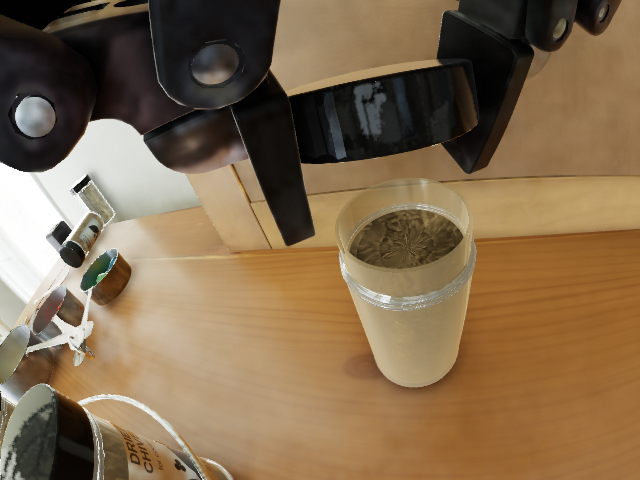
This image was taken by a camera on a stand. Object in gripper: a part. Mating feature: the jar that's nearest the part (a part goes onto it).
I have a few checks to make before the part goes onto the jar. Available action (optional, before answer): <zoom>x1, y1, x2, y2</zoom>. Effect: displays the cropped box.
<zoom>210, 50, 520, 360</zoom>
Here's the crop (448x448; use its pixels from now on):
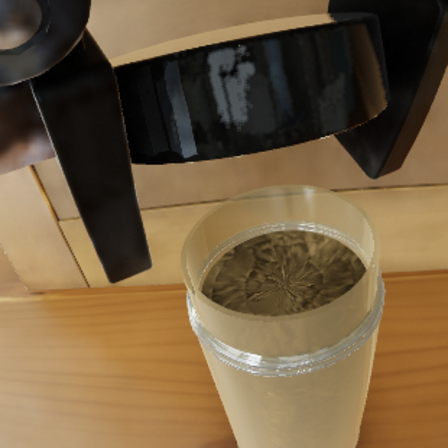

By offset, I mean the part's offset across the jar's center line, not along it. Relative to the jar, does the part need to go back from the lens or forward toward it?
Back from the lens, 2.1 mm.

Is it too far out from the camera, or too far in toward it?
Too far in toward the camera, 2.1 mm.

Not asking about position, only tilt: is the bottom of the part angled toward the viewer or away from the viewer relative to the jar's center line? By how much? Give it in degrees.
Toward, 10°

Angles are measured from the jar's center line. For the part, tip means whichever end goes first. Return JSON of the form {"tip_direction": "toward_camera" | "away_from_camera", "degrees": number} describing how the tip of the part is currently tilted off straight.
{"tip_direction": "toward_camera", "degrees": 10}

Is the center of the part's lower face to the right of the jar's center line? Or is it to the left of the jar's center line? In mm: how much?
Left, 2.1 mm

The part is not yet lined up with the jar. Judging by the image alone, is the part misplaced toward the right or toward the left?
Toward the left

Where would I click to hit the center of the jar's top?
[278, 241]

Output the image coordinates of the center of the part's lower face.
[241, 109]

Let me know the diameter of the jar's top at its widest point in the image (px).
201 px

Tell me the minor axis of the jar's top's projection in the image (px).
135 px

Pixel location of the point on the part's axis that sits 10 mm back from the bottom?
[227, 47]

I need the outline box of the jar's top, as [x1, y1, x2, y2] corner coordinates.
[180, 184, 381, 322]

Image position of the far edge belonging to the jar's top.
[268, 186]

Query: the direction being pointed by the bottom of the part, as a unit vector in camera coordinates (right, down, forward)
[0.27, 0.81, 0.52]

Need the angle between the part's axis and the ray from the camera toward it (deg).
77°

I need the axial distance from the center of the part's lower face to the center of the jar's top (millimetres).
29.3 mm

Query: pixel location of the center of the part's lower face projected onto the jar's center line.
[253, 102]

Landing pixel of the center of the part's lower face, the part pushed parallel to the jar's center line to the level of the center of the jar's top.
[269, 249]

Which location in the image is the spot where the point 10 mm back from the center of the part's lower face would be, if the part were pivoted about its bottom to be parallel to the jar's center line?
[227, 49]

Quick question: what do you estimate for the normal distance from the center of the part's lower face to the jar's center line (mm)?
2.9 mm
